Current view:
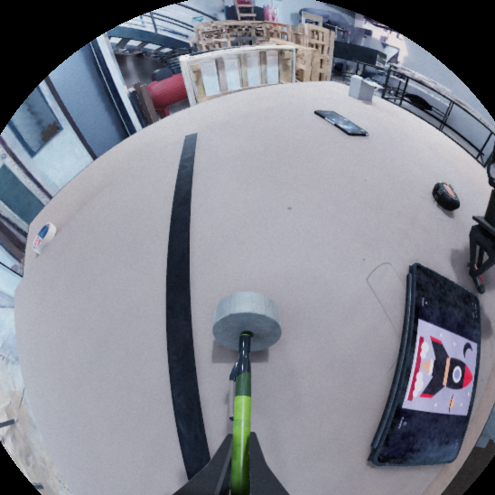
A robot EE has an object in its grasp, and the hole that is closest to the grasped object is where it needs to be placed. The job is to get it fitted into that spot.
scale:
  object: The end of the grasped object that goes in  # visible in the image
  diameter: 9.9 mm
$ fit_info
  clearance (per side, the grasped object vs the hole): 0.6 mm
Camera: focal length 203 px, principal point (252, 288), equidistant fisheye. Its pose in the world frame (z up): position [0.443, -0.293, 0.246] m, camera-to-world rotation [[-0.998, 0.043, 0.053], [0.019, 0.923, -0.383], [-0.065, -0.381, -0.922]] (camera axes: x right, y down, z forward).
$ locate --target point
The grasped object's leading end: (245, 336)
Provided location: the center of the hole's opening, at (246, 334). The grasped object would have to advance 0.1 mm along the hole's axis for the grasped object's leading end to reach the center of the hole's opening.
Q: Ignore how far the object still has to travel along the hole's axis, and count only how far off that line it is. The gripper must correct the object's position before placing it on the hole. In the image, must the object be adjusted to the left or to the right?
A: To the right
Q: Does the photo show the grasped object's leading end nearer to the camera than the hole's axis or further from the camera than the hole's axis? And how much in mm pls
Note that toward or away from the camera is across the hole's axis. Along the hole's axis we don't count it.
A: 2.0 mm further
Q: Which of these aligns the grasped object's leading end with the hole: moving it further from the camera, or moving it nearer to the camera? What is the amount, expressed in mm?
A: 2.0 mm nearer
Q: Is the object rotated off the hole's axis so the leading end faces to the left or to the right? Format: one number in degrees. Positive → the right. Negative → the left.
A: 0
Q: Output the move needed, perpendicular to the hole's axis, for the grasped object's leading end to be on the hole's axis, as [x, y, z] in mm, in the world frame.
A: [-1.8, -0.8, 1.7]
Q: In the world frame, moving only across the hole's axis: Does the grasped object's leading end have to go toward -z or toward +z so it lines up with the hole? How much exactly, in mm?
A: 1.7 mm +z
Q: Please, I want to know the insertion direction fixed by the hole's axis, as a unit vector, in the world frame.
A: [0.00, -0.91, -0.42]
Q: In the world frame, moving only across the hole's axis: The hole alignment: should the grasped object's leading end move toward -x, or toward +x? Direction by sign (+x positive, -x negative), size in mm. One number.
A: -1.8
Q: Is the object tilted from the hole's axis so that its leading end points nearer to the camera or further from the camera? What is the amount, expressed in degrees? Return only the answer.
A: 1 deg nearer
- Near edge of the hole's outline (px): (247, 330)
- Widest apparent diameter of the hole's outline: 14 px
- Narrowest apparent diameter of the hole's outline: 8 px
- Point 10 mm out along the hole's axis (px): (246, 345)
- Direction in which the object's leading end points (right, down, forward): [0.01, -0.69, 0.72]
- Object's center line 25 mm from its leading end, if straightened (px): (243, 363)
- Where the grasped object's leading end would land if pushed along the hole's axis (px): (245, 335)
